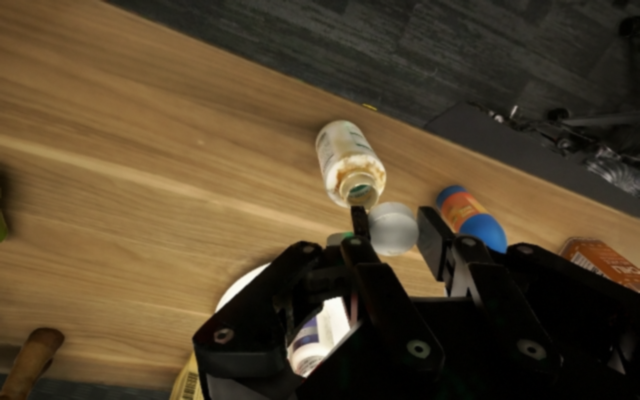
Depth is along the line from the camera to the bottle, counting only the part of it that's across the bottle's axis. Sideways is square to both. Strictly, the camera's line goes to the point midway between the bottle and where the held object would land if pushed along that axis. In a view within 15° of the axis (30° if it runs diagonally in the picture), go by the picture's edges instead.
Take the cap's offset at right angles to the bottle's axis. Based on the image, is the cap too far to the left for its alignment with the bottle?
No
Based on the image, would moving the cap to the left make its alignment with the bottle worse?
No
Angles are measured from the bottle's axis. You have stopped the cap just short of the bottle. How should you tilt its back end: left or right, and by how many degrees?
Right, 5°
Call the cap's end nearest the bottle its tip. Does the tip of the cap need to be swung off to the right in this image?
No.
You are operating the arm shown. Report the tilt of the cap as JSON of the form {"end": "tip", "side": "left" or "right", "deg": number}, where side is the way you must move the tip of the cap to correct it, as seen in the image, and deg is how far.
{"end": "tip", "side": "left", "deg": 5}
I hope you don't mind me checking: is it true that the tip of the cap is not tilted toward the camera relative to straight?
Yes
